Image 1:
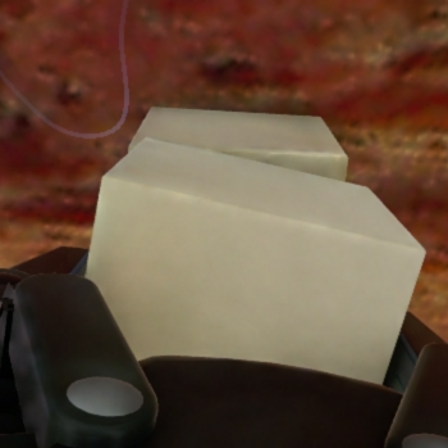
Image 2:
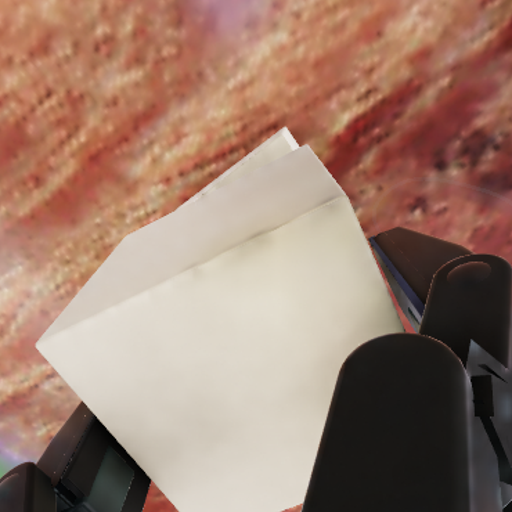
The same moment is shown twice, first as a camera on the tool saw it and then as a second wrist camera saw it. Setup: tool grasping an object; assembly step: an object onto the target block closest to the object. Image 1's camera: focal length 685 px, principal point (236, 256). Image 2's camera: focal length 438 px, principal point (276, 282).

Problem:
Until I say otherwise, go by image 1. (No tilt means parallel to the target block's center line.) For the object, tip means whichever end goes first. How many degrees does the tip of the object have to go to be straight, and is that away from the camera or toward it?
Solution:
5°, toward the camera
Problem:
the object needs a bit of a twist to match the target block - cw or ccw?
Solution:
ccw
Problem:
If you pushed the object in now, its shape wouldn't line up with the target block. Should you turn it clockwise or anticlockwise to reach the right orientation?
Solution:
Turn it anticlockwise.
